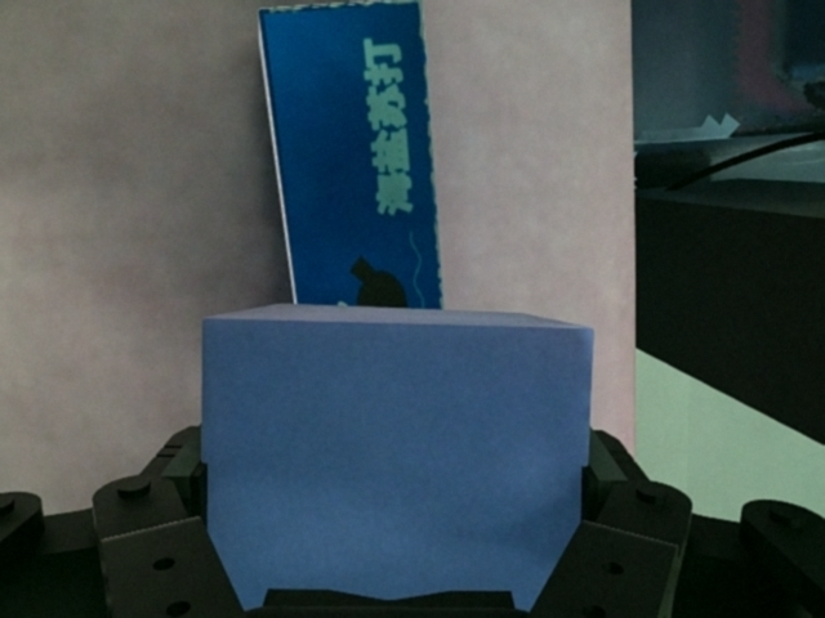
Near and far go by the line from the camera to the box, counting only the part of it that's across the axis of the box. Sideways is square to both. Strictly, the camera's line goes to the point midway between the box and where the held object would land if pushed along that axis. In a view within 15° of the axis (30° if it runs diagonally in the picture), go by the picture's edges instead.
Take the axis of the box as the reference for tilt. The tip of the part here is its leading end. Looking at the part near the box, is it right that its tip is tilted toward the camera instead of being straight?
No

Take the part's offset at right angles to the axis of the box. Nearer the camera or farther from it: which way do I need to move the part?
Nearer the camera.

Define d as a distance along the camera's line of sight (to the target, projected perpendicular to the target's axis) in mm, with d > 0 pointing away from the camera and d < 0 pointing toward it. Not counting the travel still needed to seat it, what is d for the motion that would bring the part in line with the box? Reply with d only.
-12.0

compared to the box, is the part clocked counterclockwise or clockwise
clockwise

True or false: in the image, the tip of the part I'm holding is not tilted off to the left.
True

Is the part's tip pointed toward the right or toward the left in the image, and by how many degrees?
Toward the right, 6°

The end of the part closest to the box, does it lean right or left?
It leans right.
